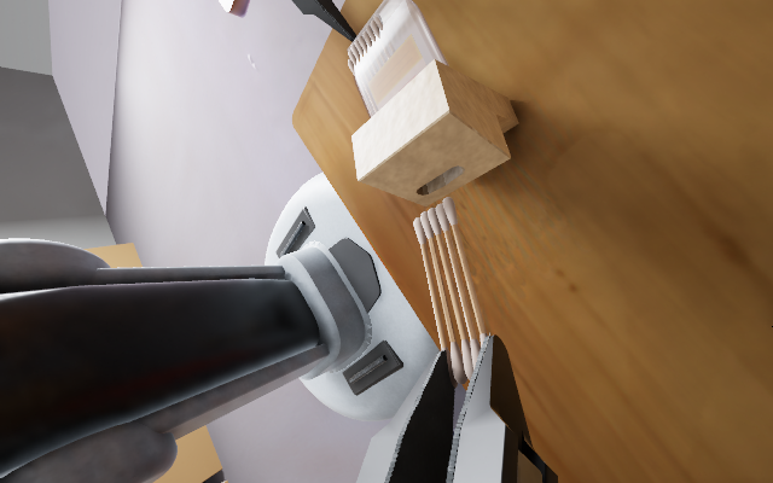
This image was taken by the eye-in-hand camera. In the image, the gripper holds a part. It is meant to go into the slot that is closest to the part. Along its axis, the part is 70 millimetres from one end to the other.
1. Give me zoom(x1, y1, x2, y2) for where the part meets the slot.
zoom(260, 110, 550, 400)
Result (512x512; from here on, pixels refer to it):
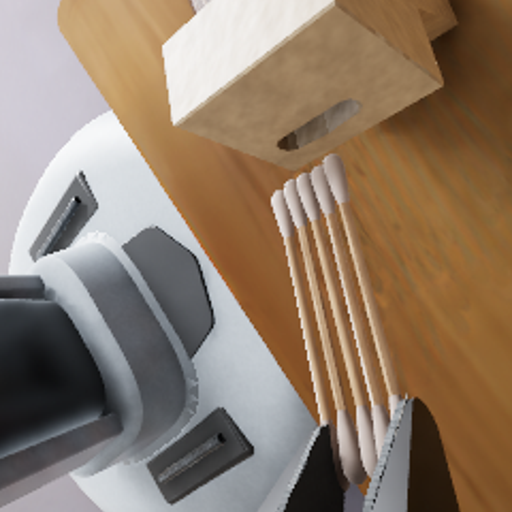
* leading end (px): (305, 172)
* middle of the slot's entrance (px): (319, 127)
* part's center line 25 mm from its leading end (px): (327, 264)
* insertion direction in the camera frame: [-0.15, -0.91, 0.38]
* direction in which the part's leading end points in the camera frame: [-0.12, -0.87, 0.48]
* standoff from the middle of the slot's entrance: 12.6 mm
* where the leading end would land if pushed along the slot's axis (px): (295, 127)
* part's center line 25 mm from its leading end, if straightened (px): (328, 269)
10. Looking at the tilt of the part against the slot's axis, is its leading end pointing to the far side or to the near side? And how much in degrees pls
7 degrees to the far side
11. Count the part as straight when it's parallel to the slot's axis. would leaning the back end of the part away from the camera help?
yes
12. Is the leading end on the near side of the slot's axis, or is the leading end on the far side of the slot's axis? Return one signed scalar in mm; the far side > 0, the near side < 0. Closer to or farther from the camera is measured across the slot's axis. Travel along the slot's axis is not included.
-2.8
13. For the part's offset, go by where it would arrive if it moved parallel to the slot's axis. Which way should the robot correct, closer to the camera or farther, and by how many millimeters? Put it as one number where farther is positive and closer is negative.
+2.8 mm
